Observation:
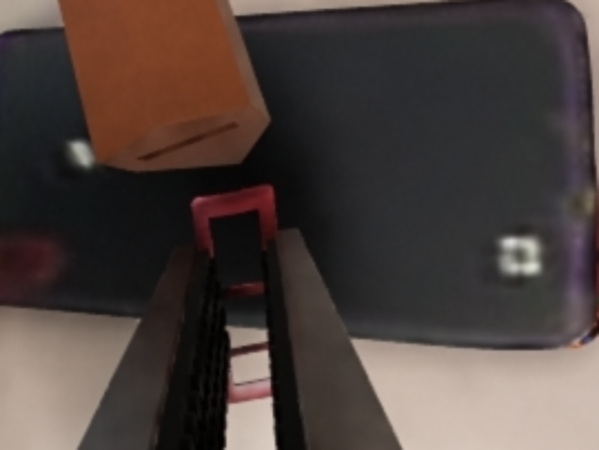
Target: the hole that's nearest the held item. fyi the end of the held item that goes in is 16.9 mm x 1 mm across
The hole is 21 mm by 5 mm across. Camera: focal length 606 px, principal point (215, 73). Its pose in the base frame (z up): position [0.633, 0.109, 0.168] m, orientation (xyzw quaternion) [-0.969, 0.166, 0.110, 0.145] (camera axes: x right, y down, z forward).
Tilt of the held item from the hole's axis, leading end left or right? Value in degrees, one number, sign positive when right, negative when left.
6.3

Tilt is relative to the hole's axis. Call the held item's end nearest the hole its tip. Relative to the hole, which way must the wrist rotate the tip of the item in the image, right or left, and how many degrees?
Left, 6.3 degrees

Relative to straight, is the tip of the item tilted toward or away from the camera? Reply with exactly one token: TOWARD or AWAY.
TOWARD

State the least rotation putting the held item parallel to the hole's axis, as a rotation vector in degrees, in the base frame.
[-12, 0, 9]

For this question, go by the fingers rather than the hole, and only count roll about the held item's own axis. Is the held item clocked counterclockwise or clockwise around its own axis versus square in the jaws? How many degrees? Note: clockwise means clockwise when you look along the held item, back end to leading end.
Counterclockwise, 3.3°

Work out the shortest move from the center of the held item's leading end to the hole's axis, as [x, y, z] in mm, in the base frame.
[-4.5, 0.0, 3.8]

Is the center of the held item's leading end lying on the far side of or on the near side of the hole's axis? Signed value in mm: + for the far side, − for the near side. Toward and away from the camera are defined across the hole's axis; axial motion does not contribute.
3

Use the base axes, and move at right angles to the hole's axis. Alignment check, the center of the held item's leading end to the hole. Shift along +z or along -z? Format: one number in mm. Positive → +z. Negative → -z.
4

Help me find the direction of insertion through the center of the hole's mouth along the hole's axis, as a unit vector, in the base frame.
[0.00, 1.00, 0.00]

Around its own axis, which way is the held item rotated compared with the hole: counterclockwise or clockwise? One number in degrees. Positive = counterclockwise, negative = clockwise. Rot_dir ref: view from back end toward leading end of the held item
-5.9

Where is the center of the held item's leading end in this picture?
(230, 190)

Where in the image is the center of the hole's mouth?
(188, 142)

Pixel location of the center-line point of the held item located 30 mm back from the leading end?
(260, 347)

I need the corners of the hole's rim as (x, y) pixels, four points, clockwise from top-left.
(135, 158), (233, 121), (240, 126), (145, 161)

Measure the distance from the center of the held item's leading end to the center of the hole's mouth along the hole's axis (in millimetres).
11 mm

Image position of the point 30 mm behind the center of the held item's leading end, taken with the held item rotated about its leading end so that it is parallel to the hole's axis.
(280, 351)

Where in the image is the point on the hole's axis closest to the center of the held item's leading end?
(204, 197)

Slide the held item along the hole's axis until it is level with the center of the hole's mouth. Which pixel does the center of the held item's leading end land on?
(214, 137)
